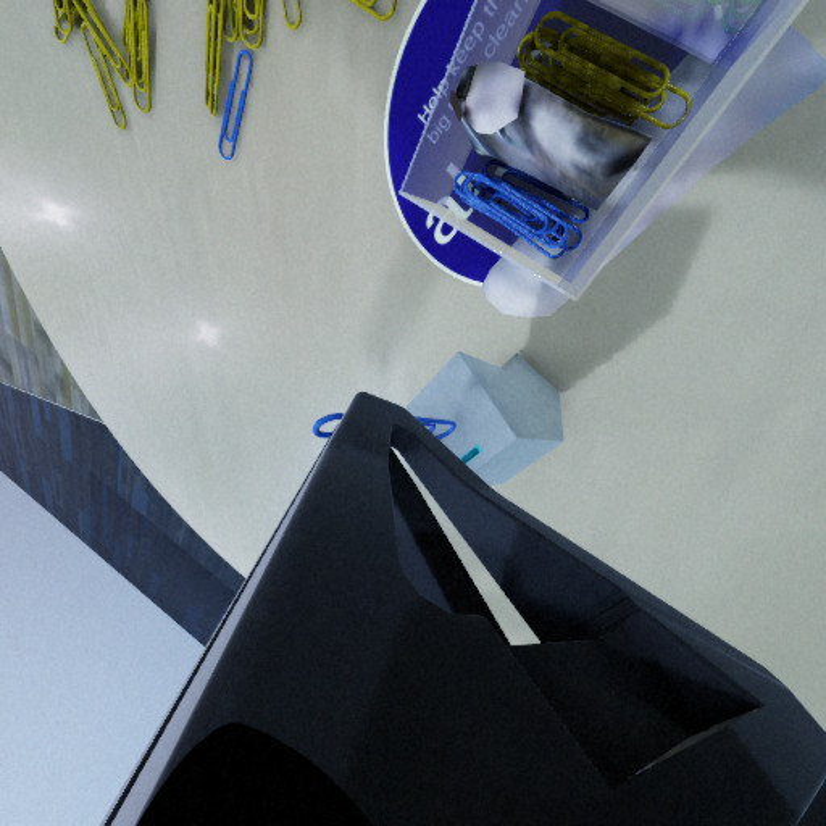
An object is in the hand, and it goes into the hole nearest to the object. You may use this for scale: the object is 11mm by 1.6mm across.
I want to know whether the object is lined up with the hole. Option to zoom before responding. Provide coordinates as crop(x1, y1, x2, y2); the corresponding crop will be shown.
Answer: crop(380, 350, 550, 520)
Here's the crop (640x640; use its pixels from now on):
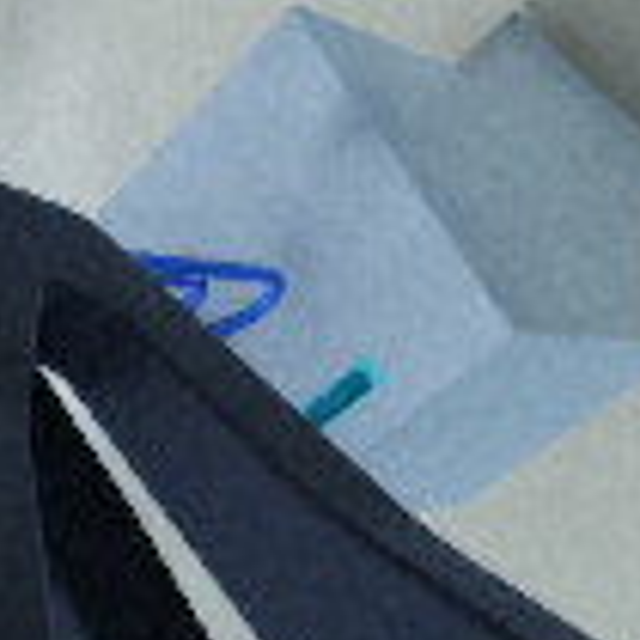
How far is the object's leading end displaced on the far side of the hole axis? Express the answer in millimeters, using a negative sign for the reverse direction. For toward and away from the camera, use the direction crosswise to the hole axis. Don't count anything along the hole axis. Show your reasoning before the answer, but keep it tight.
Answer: Leading end at (265, 307), hole at (320, 412)
Gap along the axis ≈ 2.6 mm
Pushed straight in, it lands at (282, 309)
Its miss has a component of 39.9 px farther from the camera
Scale that way ≈ 9.3 px/mm
Offset = 39.9 / 9.3 = 4.3 mm
So: 4.3
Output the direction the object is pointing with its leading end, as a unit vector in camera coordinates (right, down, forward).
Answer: [0.68, 0.08, 0.73]
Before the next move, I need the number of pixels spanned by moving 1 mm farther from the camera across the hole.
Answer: 9.6
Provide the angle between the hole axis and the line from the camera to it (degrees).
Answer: 34
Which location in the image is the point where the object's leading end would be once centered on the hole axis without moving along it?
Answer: (303, 413)
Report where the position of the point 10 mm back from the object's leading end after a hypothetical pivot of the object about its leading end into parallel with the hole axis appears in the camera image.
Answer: (193, 301)
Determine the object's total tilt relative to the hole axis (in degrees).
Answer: 1
